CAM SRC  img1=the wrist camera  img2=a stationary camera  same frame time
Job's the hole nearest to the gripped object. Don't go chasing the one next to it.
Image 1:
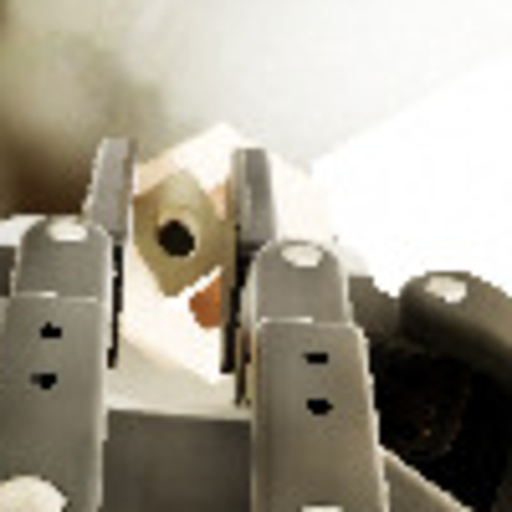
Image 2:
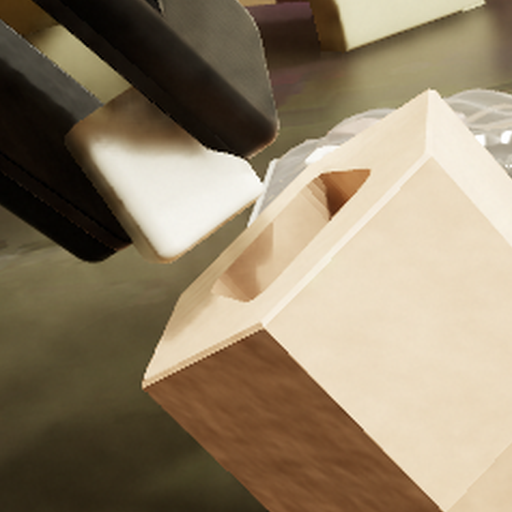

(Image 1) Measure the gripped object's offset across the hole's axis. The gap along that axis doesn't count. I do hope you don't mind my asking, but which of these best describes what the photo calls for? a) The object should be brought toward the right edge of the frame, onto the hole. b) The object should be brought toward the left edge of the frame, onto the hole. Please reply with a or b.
a
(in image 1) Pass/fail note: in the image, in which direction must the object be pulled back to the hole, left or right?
Right
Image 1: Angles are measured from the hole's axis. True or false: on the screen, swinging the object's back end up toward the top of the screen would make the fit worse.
True
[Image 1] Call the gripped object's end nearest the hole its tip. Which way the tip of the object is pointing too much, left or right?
It points too much to the left.
